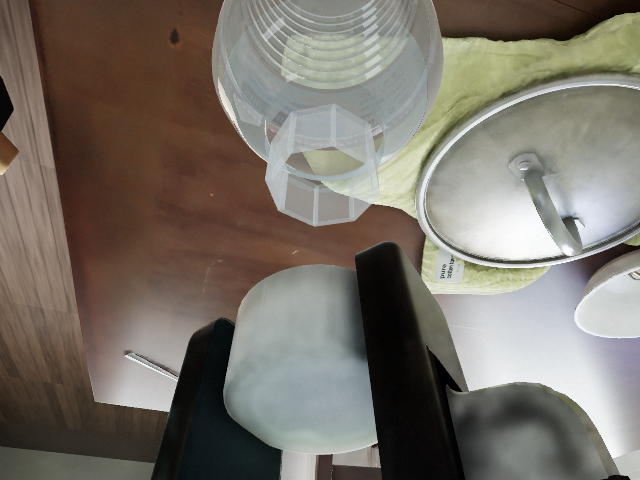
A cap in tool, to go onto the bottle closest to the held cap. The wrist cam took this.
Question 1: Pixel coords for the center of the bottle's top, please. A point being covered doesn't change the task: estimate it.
(323, 187)
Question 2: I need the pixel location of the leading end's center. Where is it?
(319, 326)
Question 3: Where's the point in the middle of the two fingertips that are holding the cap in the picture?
(312, 316)
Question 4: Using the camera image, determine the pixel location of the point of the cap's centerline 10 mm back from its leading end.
(319, 372)
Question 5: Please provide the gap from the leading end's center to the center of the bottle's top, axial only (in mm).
28.9
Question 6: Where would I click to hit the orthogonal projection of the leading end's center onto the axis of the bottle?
(320, 303)
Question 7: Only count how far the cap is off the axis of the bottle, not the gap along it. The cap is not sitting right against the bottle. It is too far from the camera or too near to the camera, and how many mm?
Too far from the camera, by 7.7 mm.
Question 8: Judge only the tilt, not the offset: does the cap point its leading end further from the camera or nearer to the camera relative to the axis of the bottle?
further
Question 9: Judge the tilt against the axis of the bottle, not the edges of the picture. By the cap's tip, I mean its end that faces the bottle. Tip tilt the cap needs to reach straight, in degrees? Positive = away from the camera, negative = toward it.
-12.2°
